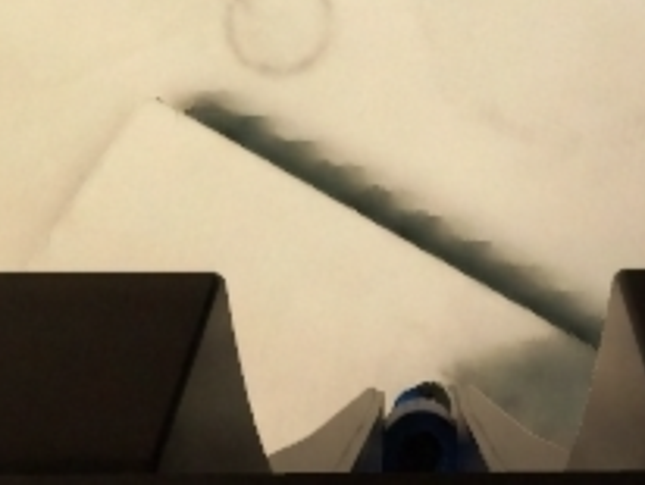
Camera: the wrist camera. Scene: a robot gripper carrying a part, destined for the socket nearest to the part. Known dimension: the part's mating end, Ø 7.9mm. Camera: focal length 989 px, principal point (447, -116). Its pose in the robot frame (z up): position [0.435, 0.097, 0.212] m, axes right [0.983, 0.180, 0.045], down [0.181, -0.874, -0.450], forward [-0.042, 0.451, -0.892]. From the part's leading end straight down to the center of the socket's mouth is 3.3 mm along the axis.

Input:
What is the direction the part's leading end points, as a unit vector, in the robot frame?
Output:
[-0.05, 0.18, -0.98]
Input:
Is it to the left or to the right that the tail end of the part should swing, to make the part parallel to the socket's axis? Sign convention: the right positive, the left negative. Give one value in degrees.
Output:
-1
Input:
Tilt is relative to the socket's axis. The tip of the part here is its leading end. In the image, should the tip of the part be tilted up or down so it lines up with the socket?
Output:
down
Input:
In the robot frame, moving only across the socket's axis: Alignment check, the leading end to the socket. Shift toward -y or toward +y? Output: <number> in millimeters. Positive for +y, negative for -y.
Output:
1
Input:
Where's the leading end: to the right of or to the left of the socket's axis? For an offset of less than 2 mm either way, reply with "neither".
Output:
Left
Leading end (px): (415, 412)
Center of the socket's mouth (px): (429, 410)
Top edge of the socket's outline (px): (430, 381)
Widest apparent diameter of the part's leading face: 53 px
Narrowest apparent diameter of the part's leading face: 47 px
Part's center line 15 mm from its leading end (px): (418, 435)
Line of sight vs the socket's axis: 2°
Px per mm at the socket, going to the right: 5.8
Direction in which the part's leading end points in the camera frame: [-0.06, 0.28, 0.96]
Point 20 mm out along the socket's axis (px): (433, 414)
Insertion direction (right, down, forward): [-0.04, 0.45, 0.89]
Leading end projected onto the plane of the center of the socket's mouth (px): (414, 412)
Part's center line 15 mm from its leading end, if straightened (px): (416, 415)
